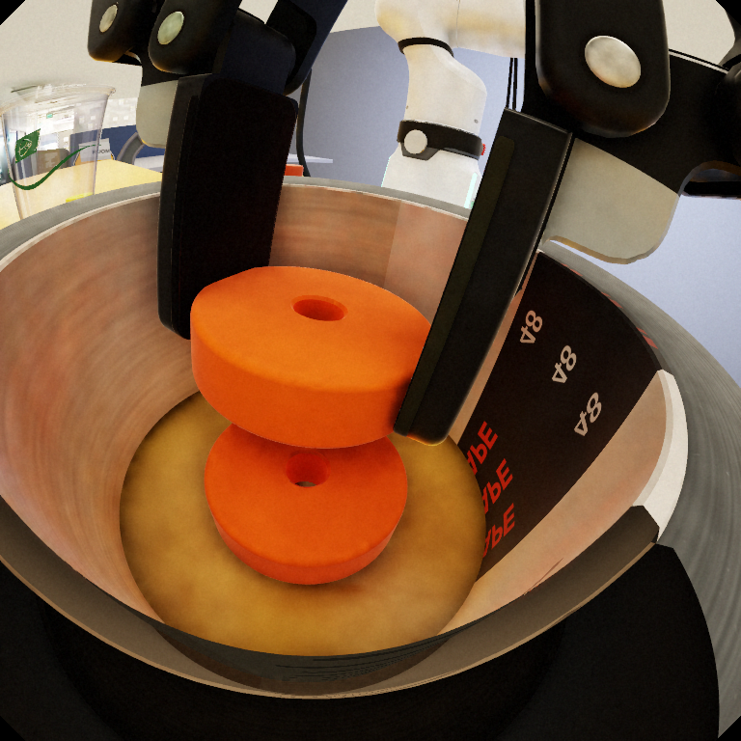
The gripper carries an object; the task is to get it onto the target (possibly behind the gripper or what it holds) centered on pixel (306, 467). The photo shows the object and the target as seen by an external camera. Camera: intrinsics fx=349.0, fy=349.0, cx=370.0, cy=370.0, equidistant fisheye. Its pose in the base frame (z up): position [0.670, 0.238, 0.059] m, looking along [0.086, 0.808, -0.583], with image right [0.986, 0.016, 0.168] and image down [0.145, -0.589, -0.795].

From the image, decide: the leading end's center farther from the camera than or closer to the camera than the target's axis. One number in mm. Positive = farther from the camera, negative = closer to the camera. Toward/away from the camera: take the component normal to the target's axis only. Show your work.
Leading end at (308, 364), target at (306, 467)
Gap along the axis ≈ 16.4 mm
Pushed straight on, it lands at (304, 435)
Its miss has a component of 31.7 px farther from the camera
Scale that way ≈ 4.25 px/mm
Offset = 31.7 / 4.25 = 7.5 mm
Answer: 7.5
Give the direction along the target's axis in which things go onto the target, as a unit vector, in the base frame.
[0.00, 0.00, -1.00]
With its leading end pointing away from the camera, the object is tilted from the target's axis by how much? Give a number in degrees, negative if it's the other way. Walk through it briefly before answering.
If it were straight, the object would be seen about 54° from end-on
It's seen about 56° from end-on
Its back end leans 56 - 54 = 2° farther from the camera, so its leading end points closer to the camera
Answer: -2
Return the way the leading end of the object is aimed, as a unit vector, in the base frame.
[-0.07, -0.05, -1.00]
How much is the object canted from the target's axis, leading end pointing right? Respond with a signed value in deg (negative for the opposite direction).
-4
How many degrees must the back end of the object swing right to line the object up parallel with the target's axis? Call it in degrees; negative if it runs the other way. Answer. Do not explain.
-4
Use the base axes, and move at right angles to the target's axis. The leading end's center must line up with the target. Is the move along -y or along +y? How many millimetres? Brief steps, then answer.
Move right ≈ 0.8 mm, along [0.99, 0.10, 0.00]
Move farther from the camera ≈ -7.5 mm, along [-0.10, 0.99, 0.00]
y: 0.8 × 0.1 + -7.5 × 0.99 = -7.3 mm
Answer: -y, 7.3 mm
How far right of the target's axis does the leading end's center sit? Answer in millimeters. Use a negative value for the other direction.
-0.8
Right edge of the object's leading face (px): (417, 381)
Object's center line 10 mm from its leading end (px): (319, 307)
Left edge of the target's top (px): (204, 458)
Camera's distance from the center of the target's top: 6.1 cm
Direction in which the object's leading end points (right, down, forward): [-0.24, 0.81, 0.53]
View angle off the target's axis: 37 degrees
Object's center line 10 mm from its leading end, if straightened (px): (313, 307)
